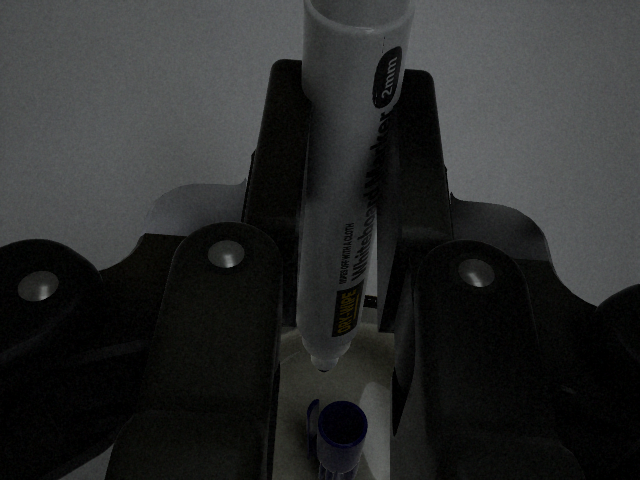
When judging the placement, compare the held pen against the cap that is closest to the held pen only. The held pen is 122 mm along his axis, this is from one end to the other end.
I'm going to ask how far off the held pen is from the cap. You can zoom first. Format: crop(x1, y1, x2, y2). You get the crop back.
crop(210, 270, 420, 480)
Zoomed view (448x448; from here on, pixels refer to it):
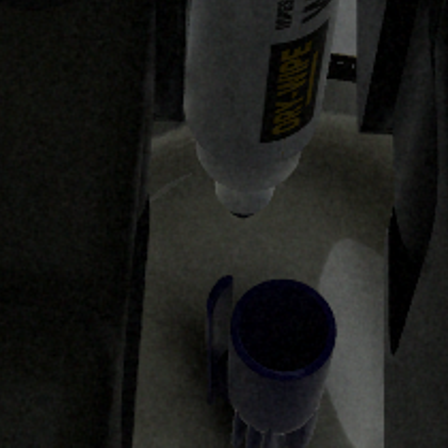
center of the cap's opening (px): [283, 327]
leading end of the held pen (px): [241, 212]
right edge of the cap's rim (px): [328, 333]
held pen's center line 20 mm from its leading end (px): [248, 141]
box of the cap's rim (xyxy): [238, 285, 328, 371]
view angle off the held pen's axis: 24.4 degrees
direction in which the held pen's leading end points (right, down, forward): [-0.04, 0.58, 0.81]
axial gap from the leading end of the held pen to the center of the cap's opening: 33 mm
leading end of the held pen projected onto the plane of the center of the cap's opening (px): [233, 320]
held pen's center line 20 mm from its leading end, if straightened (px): [248, 131]

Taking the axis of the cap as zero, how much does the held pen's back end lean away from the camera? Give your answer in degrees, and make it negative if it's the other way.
-3.4

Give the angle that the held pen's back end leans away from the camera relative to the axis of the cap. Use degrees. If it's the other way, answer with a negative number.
-3.4

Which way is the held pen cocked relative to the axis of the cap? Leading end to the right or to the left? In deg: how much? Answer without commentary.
0.6 degrees left
